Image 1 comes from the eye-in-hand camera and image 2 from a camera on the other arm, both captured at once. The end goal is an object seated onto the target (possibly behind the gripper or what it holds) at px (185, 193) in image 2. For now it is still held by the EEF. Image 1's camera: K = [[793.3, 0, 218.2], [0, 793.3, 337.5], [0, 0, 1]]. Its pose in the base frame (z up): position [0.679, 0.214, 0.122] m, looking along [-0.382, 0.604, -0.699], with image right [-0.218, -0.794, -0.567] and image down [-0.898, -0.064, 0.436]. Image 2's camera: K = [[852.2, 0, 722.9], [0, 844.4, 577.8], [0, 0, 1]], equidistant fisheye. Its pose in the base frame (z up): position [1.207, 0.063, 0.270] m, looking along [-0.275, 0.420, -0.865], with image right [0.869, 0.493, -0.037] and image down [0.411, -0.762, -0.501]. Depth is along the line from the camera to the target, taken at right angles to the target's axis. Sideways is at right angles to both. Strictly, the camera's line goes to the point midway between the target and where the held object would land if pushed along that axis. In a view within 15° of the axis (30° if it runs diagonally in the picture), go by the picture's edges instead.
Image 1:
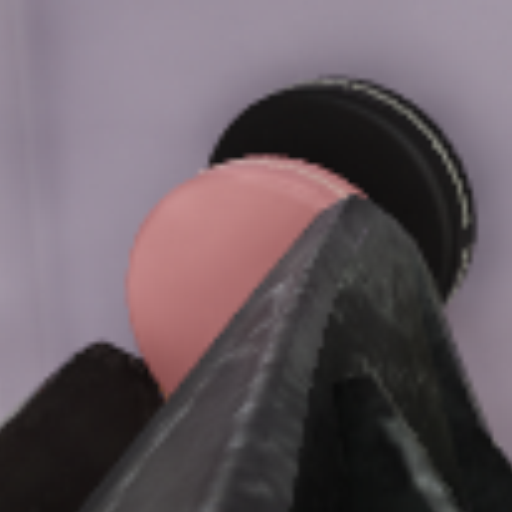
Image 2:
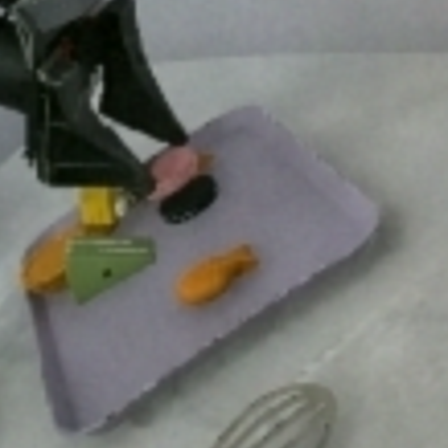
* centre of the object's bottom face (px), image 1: (281,298)
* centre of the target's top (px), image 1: (314,236)
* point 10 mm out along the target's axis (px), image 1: (283,258)
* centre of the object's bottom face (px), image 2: (172,177)
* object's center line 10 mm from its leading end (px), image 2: (166,168)
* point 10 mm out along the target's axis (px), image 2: (179,182)
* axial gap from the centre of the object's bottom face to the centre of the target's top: 0.014 m
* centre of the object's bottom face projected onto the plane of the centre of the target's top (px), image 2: (180,193)
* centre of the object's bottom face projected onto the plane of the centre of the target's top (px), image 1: (325,264)
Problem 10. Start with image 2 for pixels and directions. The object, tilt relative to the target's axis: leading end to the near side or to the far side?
far side
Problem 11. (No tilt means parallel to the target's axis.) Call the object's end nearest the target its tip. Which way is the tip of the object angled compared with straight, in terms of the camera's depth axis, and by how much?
Away from the camera, 5.3°
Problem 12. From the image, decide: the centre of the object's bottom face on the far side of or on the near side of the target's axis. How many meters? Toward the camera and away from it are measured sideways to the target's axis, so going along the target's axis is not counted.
0.004 m to the far side
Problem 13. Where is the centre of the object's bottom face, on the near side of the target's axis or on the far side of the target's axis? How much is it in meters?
0.004 m to the far side
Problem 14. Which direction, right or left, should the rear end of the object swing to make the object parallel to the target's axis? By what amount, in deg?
5.1° right
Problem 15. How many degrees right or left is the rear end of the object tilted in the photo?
5.1° left.
